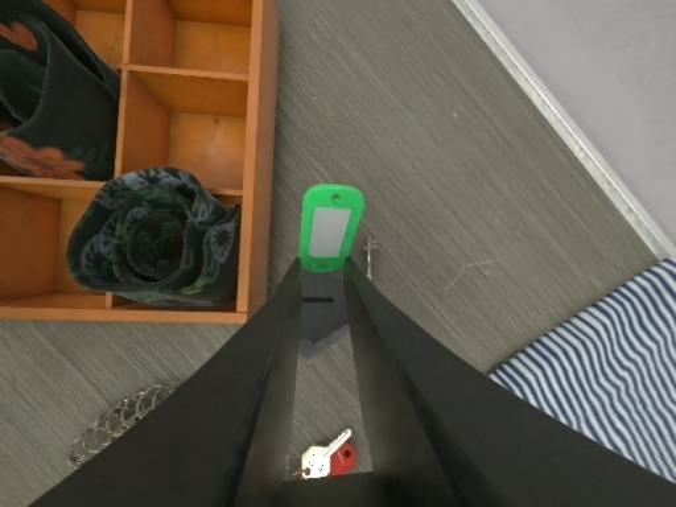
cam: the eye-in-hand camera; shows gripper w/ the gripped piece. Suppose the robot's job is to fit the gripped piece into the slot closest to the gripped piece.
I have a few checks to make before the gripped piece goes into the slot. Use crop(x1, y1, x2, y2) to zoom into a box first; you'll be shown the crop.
crop(220, 140, 420, 340)
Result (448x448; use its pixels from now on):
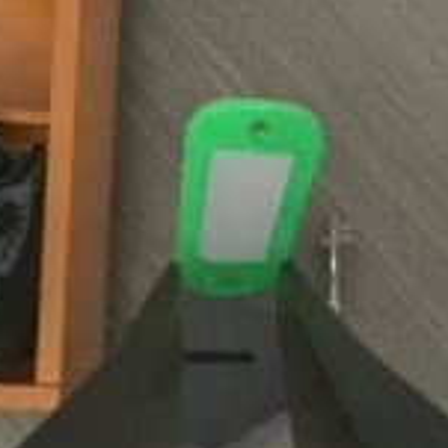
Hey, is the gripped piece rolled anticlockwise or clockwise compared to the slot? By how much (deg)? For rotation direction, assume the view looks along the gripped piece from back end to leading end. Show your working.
Across its leading end, its midline runs from [199, 291] to [249, 292]
Matched to the slot, that would run from [199, 291] to [249, 293]
So it's rolled about 2° anticlockwise
Final answer: 2 degrees anticlockwise
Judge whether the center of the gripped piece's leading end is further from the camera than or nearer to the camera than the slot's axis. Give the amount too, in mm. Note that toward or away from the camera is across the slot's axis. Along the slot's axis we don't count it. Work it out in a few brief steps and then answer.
Leading end at [224, 292], slot at [209, 357]
Gap along the axis ≈ 26.4 mm
Pushed straight in, it lands at [214, 347]
Its miss has a component of 10.3 px further from the camera
Scale that way ≈ 3.48 px/mm
Offset = 10.3 / 3.48 = 3.0 mm
Final answer: 3.0 mm further
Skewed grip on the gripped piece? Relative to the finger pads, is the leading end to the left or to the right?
left
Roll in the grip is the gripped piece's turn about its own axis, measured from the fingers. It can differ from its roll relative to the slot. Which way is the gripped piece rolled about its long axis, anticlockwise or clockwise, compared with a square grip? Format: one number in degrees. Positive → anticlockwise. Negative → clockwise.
2
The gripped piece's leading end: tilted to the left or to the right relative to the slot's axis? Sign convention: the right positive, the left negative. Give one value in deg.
-1
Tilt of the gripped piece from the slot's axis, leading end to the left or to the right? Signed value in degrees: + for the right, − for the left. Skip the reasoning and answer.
-1
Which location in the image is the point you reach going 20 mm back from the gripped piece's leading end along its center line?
[236, 233]
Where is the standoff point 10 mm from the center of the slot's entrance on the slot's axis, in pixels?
[213, 338]
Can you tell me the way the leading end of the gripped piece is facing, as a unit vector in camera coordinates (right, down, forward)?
[-0.17, 0.63, 0.76]
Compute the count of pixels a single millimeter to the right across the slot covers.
3.9
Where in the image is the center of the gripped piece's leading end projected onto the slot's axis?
[219, 302]
